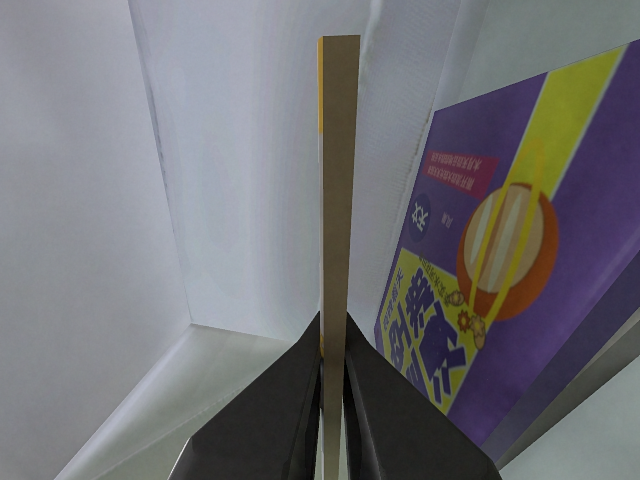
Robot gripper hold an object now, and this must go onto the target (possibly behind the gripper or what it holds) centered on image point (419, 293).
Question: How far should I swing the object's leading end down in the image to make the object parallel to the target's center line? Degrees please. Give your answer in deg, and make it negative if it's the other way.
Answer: +7

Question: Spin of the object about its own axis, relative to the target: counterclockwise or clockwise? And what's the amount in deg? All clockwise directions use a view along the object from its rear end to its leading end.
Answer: counterclockwise, 1°

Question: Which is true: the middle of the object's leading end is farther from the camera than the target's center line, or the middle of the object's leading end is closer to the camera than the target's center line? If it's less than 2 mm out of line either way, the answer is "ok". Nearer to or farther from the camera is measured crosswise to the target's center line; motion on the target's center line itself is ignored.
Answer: farther

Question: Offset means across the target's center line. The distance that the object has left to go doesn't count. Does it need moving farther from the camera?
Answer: No.

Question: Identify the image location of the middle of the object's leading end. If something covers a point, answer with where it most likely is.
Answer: [338, 286]

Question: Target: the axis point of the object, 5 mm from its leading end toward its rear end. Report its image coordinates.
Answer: [331, 286]

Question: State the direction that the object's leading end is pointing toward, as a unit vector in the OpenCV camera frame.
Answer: [1.00, 0.02, -0.06]

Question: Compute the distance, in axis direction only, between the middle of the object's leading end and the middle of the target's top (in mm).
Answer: 48.8 mm

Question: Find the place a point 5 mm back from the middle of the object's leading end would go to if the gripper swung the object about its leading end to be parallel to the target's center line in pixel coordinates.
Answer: [331, 285]

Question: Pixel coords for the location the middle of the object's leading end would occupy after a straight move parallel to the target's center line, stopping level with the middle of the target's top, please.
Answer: [411, 298]
